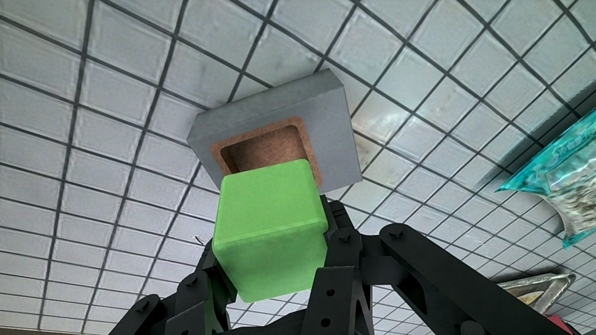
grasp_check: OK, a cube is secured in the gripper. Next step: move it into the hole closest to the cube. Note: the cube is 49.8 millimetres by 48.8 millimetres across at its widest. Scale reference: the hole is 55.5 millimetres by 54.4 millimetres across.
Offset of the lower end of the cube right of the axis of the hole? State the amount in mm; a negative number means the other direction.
1
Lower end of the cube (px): [273, 196]
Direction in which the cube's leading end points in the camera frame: [-0.14, -0.57, 0.81]

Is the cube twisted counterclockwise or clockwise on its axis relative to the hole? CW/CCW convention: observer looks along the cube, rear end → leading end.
Clockwise

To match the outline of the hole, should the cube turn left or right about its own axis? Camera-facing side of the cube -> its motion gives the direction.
Left

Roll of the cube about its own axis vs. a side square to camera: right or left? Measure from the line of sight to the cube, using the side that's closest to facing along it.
Left
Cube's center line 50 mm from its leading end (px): [280, 267]
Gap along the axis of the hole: 35 mm

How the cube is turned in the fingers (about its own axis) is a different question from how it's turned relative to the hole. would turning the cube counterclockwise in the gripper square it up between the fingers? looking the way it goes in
yes

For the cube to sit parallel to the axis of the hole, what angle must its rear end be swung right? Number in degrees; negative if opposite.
-0.3
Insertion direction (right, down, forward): [-0.13, -0.57, 0.81]

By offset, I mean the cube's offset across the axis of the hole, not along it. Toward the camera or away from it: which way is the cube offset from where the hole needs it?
Toward

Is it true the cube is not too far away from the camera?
Yes
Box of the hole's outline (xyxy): [217, 122, 316, 204]
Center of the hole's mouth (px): [270, 167]
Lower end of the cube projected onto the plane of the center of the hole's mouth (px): [271, 164]
